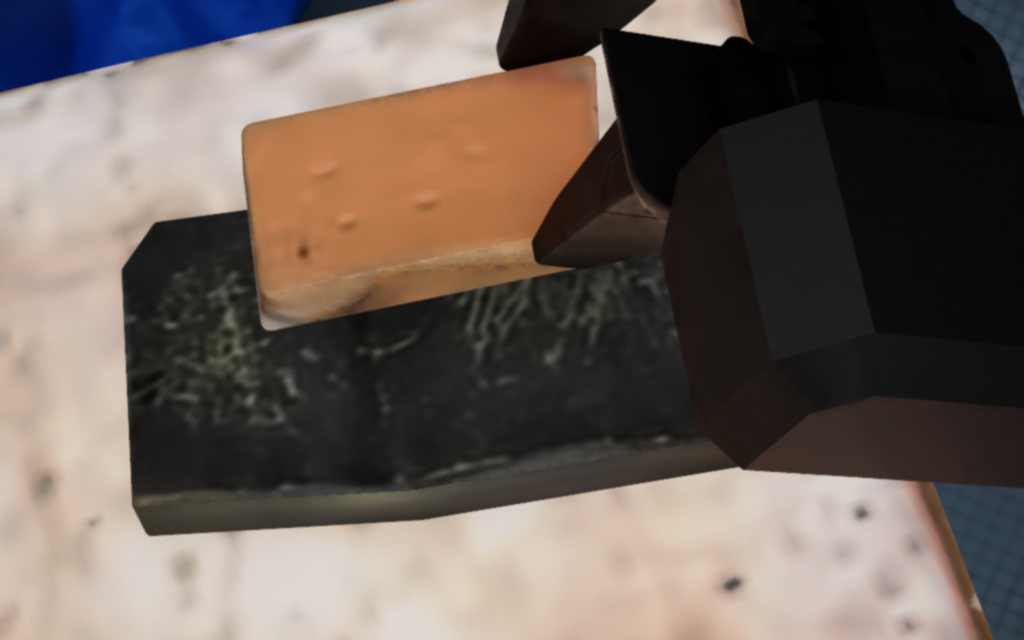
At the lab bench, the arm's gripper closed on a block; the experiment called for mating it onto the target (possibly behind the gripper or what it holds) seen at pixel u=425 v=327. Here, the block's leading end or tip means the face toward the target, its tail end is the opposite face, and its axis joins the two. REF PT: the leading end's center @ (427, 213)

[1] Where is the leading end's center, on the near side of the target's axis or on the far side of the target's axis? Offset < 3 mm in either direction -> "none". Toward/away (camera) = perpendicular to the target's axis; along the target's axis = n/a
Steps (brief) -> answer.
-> Leading end at (427, 213), target at (425, 327)
Gap along the axis ≈ 19.7 mm
Pushed straight on, it lands at (441, 286)
Its miss has a component of 37.0 px to the far side
Scale that way ≈ 4.29 px/mm
Offset = 37.0 / 4.29 = 8.6 mm
Answer: Far side

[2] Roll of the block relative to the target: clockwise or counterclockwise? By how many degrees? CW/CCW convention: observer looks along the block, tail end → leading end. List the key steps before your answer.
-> Across its leading end, its midline runs from (253, 249) to (603, 177)
Matched to the target, that would run from (253, 245) to (604, 181)
So it's rolled about 2° counterclockwise
Answer: 2 degrees counterclockwise

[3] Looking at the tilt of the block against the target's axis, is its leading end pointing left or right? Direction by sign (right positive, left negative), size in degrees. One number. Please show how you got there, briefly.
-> Leading end at (427, 213)
10 mm back along its center line: (416, 183)
If it were straight, that would be at (420, 174)
The difference has a component of 5.2 px left
At about 5.88 px/mm, that's 5.2 / 5.88 = 0.9 mm
Its tail end leans asin(0.9 / 10) = 5° that way, so its leading end points right
Answer: 5

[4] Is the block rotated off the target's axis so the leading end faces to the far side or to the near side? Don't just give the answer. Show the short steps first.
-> Leading end at (427, 213)
10 mm back along its center line: (416, 183)
If it were straight, that would be at (420, 174)
The difference has a component of 7.2 px to the near side
At about 4.3 px/mm, that's 7.2 / 4.3 = 1.7 mm
Its tail end leans asin(1.7 / 10) = 10° that way, so its leading end points to the far side
Answer: Far side

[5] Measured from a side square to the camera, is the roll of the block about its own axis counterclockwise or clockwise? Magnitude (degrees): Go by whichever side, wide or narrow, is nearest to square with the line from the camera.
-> 10 degrees clockwise

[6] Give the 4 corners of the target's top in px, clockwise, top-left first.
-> (121, 222), (703, 143), (761, 442), (118, 528)

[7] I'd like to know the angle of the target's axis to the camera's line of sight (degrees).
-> 40

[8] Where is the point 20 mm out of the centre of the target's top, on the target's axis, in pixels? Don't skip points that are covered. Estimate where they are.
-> (410, 253)
